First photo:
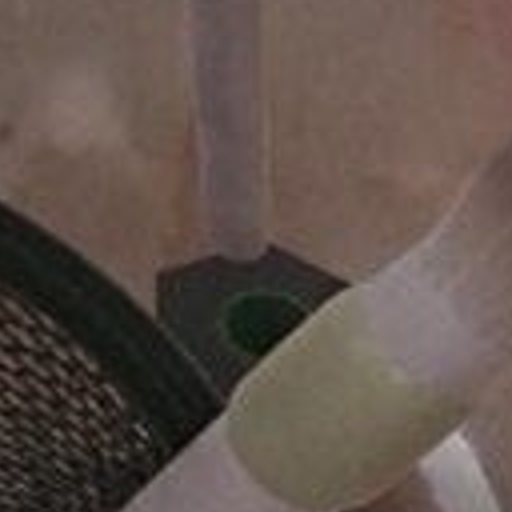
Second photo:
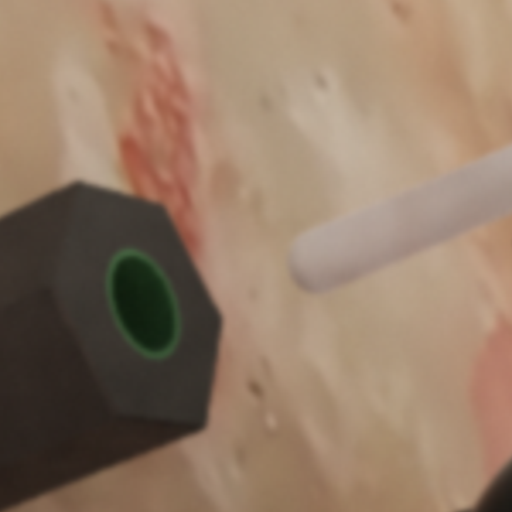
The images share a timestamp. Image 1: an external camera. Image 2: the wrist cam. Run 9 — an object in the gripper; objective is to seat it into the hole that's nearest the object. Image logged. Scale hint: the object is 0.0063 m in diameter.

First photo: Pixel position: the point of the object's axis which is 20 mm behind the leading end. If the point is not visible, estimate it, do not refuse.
[231, 120]
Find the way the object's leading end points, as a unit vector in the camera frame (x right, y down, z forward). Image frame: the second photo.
[-0.83, 0.42, 0.38]
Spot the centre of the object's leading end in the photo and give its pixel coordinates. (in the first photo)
[238, 249]
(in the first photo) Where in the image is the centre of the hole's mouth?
[269, 326]
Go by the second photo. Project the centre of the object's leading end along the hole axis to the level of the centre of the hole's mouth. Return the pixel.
[142, 337]
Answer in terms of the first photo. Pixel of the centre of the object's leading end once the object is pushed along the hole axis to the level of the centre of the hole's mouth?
[242, 341]
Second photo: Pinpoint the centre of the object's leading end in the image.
[292, 272]
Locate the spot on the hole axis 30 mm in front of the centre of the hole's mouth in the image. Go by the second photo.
[381, 198]
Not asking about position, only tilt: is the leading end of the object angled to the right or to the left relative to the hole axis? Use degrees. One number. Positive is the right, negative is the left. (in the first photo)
0
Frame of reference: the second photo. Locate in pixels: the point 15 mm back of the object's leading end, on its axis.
[419, 218]
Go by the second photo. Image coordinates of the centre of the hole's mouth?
[144, 303]
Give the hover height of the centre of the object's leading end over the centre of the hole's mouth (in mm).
19 mm
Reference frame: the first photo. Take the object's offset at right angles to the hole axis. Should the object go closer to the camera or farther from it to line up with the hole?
Farther
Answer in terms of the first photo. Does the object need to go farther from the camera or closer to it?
Farther from the camera, by 3 mm.
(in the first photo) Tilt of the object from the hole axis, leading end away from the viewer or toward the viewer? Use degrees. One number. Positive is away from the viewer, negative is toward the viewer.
0
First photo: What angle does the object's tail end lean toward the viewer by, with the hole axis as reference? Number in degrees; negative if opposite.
0
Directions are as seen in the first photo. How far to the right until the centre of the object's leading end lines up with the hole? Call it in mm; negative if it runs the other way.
3
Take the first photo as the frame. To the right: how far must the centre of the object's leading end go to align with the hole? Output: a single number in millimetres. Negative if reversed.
3
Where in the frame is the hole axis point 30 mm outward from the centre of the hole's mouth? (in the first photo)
[269, 169]
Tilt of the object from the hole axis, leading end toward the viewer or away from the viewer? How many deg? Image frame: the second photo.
0 deg
